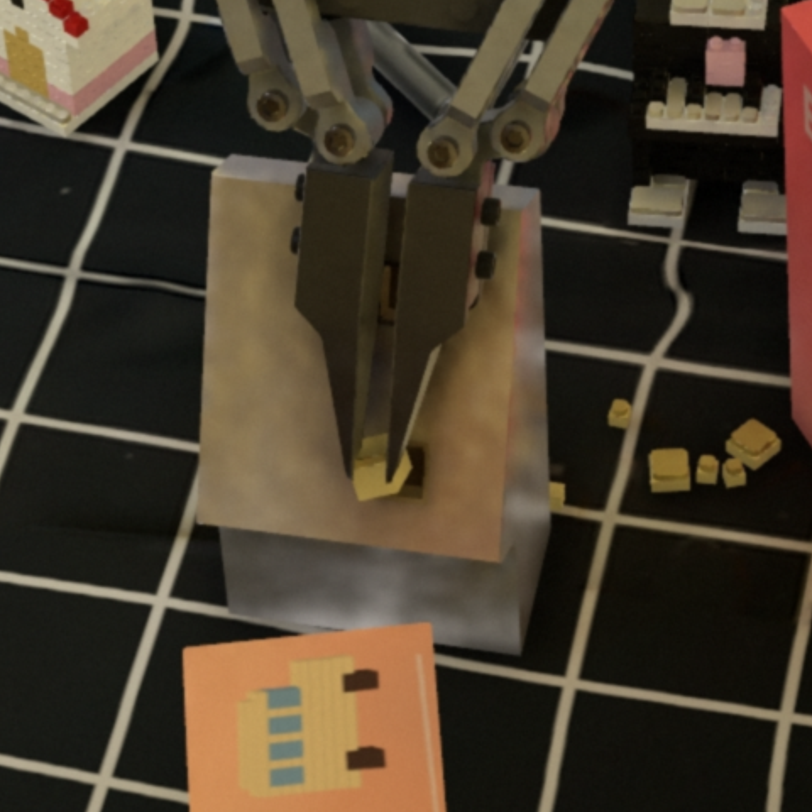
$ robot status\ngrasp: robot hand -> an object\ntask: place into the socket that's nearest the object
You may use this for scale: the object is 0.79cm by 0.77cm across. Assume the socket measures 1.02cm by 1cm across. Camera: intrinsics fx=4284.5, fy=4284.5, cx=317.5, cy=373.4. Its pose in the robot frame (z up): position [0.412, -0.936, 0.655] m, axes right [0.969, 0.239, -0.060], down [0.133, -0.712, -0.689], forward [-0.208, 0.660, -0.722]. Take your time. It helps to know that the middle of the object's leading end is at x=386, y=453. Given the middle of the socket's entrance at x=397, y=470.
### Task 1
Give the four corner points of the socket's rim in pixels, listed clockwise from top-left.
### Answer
x=372, y=441, x=425, y=447, x=422, y=499, x=369, y=492

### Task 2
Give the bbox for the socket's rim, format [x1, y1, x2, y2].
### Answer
[369, 441, 425, 499]

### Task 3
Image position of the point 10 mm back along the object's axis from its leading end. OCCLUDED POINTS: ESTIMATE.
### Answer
x=374, y=474

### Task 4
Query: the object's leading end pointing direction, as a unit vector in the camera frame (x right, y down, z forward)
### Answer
[0.24, -0.37, 0.90]

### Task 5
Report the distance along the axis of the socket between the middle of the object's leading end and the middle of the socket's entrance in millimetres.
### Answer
1.5 mm

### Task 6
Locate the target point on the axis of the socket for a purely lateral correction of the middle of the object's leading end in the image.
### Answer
x=395, y=472

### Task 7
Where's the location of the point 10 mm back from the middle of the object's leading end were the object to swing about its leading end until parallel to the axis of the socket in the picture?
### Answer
x=374, y=469

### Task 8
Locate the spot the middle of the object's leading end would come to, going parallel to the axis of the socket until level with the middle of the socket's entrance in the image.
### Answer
x=388, y=450

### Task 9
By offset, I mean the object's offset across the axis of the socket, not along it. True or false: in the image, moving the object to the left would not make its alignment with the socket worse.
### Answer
False

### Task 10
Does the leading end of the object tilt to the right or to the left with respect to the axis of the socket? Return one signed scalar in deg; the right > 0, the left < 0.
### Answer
0

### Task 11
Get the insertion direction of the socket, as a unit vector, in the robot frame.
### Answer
[0.00, 0.87, -0.48]

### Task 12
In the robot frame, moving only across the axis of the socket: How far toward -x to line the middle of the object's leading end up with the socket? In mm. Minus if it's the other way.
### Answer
-2.0

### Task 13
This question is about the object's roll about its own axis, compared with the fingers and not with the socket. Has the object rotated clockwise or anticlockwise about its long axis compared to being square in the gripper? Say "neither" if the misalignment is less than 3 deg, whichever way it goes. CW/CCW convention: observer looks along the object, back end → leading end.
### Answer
Anticlockwise

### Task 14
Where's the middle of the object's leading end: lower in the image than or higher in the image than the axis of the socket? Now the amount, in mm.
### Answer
Higher, 3.7 mm

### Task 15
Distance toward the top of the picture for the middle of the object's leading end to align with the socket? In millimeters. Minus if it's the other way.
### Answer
-3.7

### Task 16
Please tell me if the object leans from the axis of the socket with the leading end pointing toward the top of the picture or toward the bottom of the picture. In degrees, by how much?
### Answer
Up, 5 deg

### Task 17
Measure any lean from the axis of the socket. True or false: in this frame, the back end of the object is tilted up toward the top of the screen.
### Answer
False

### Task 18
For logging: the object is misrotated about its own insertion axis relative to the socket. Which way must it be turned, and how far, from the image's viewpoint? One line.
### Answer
clockwise 21 degrees

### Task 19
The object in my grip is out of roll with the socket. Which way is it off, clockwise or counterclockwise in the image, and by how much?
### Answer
Counterclockwise, by 21°.

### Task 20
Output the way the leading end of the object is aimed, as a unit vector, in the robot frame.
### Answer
[0.00, 0.91, -0.40]

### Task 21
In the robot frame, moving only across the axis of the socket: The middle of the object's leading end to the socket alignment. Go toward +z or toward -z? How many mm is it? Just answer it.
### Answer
-z, 3.1 mm
